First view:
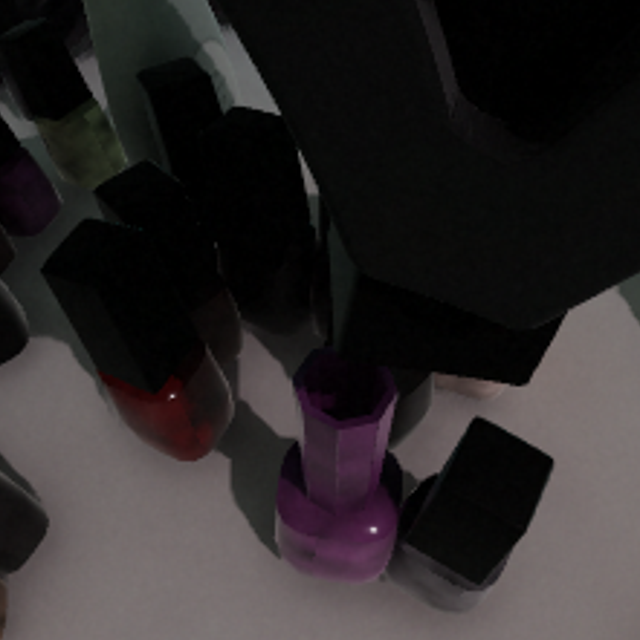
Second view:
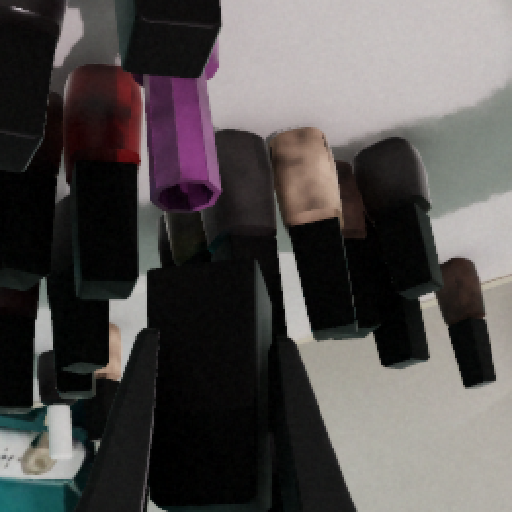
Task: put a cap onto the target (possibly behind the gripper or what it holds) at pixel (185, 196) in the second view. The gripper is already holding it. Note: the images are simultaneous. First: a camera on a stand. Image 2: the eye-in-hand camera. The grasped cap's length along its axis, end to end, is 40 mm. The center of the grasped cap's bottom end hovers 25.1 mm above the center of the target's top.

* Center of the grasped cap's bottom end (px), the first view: (426, 298)
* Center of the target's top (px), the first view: (344, 383)
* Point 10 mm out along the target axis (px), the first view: (345, 343)
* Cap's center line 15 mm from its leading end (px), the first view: (464, 182)
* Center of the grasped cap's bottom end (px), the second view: (211, 289)
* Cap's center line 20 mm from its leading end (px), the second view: (212, 394)
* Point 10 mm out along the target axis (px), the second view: (189, 238)
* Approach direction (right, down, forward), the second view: [-0.12, -0.90, 0.42]
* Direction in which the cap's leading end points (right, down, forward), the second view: [-0.01, -0.85, 0.52]
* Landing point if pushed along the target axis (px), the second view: (198, 173)
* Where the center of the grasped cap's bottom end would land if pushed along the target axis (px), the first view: (402, 413)
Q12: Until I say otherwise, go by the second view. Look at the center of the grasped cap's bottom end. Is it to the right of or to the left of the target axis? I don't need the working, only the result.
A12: Right
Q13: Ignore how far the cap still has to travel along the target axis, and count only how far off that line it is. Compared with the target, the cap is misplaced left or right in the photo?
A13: Right
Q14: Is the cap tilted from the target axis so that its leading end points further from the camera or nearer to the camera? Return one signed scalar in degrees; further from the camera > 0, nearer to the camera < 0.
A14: 7
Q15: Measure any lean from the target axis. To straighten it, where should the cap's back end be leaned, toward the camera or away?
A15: It should be leaned away from the camera.
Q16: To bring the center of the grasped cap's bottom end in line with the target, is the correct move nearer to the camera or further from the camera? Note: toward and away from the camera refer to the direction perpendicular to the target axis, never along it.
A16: Further
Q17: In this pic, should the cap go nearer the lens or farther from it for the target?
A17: Farther
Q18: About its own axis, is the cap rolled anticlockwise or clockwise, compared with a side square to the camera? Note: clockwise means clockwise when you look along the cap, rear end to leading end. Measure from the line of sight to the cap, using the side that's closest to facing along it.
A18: Anticlockwise
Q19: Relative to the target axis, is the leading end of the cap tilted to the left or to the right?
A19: Right
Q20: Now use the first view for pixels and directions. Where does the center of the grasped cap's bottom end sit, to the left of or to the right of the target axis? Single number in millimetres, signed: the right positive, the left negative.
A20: 8.6
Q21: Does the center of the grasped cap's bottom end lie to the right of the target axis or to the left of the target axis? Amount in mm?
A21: 8.6 mm right
